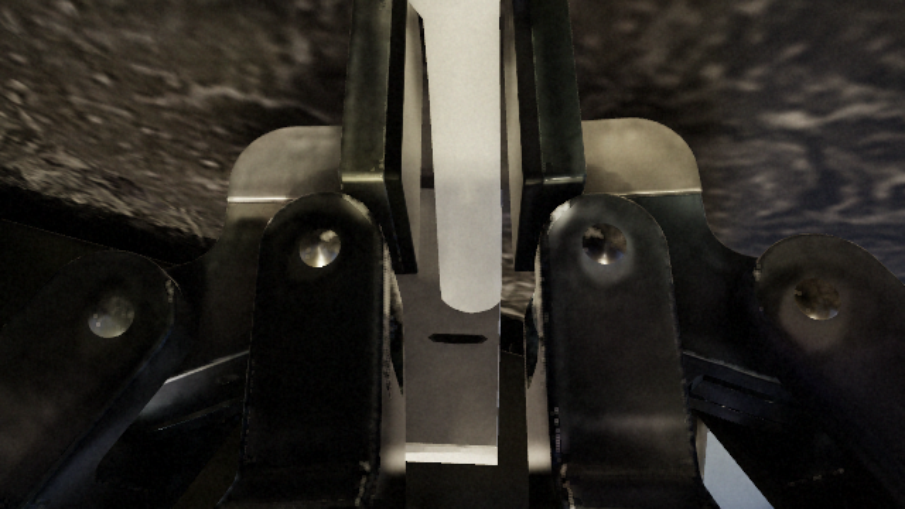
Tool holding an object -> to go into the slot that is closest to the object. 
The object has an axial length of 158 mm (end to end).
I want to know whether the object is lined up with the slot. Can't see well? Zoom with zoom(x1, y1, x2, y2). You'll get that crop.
zoom(370, 170, 580, 380)
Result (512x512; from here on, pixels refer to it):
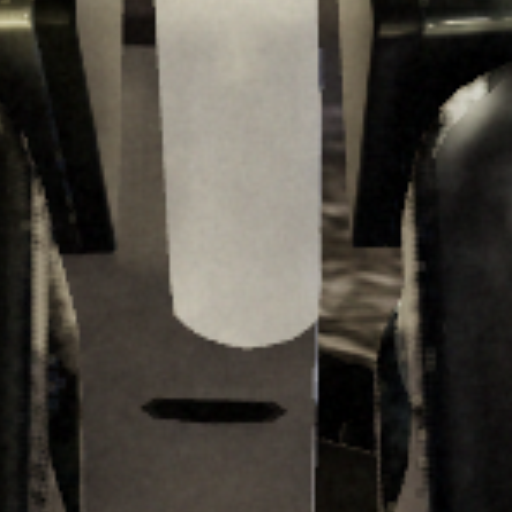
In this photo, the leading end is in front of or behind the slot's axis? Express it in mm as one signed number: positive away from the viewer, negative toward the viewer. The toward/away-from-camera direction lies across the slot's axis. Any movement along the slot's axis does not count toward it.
-3
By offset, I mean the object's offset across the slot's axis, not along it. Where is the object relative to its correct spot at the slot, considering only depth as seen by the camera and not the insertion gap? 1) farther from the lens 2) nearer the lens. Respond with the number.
2
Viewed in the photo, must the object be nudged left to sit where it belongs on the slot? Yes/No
Yes
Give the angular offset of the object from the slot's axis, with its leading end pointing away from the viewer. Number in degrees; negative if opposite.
-8
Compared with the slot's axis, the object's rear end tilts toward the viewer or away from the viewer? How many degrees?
away, 8°
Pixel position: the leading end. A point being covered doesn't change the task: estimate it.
(248, 340)
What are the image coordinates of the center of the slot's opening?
(213, 411)
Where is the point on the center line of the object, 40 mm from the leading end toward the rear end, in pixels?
(226, 84)
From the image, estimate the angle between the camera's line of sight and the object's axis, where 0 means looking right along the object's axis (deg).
27°
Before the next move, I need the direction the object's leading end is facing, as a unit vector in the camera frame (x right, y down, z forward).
[0.06, 0.52, 0.85]
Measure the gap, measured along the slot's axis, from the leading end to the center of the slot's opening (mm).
31 mm
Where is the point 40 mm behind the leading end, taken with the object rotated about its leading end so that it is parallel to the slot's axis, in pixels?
(228, 151)
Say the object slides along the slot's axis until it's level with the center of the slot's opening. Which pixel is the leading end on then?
(258, 434)
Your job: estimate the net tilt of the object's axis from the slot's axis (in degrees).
8°
